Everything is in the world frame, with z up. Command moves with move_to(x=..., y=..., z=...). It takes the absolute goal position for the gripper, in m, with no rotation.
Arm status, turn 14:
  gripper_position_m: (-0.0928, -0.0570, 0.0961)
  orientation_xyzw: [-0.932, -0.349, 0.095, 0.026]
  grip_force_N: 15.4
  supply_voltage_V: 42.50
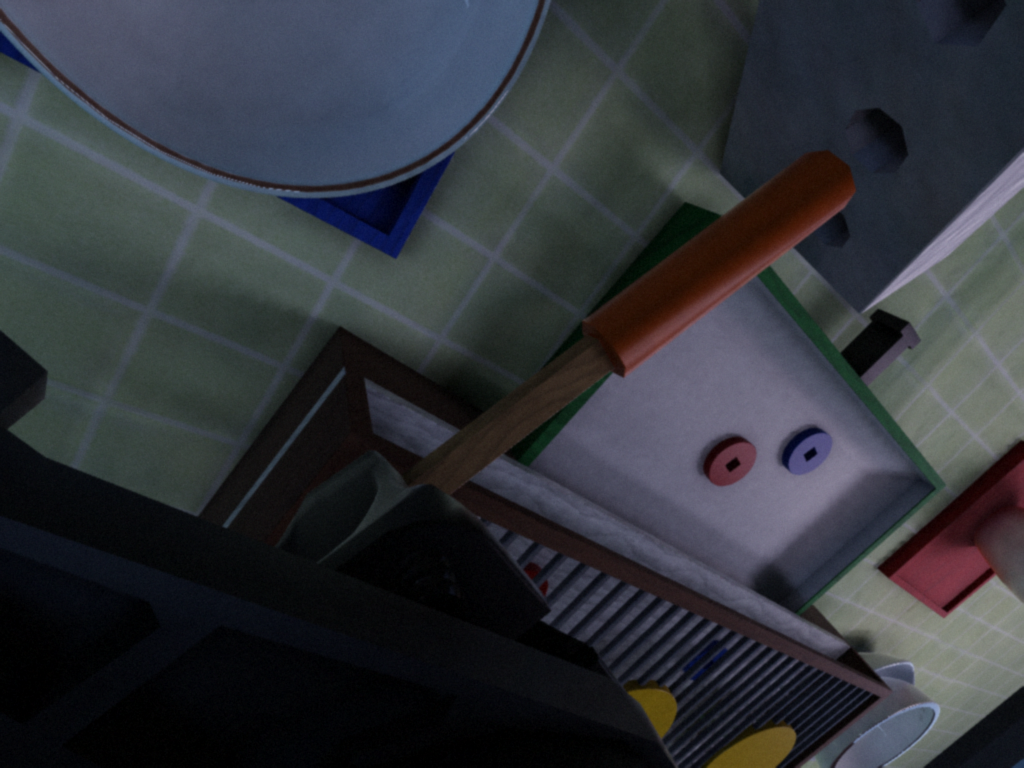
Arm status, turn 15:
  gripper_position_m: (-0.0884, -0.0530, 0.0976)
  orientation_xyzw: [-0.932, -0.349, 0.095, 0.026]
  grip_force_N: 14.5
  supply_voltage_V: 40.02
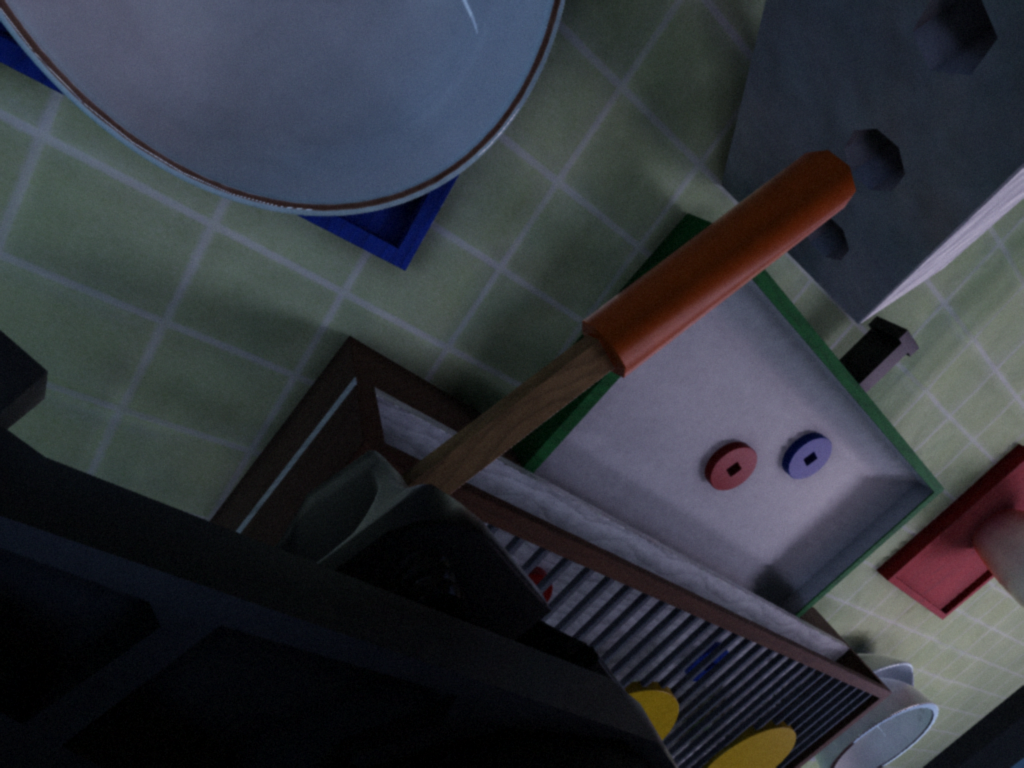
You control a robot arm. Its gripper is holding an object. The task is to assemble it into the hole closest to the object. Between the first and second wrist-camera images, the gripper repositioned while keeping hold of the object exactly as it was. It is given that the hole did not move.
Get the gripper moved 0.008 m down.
move_to(x=-0.0884, y=-0.0530, z=0.0896)
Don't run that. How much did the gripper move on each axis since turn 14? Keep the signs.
(0.0044, 0.0040, 0.0015)
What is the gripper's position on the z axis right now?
0.0976 m
